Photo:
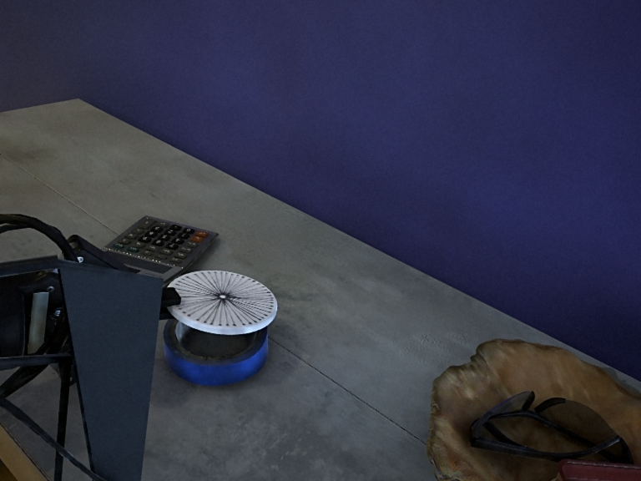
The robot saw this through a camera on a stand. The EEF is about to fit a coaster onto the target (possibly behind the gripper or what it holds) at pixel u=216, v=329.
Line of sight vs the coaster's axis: 59 degrees
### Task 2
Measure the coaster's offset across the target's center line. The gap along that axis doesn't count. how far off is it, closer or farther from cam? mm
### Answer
farther, 15 mm
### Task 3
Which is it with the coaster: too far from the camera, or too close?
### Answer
Too far from the camera, 15 mm.
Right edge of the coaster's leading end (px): (276, 308)
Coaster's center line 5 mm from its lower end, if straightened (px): (221, 299)
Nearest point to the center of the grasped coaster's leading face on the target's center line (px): (216, 314)
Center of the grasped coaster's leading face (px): (221, 303)
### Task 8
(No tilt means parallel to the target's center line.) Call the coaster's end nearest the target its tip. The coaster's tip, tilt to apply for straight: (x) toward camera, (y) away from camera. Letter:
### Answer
y
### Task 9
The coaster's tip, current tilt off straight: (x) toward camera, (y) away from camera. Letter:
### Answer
x
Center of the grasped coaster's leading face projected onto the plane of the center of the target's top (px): (221, 318)
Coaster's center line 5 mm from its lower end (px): (222, 299)
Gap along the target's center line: 19 mm
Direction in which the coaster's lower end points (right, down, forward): [-0.21, 0.90, 0.39]
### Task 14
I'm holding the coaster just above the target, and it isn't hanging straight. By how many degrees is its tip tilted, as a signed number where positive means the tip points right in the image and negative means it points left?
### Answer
-7°
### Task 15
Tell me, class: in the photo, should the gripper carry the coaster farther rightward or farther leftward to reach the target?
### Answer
It should carry it farther leftward.
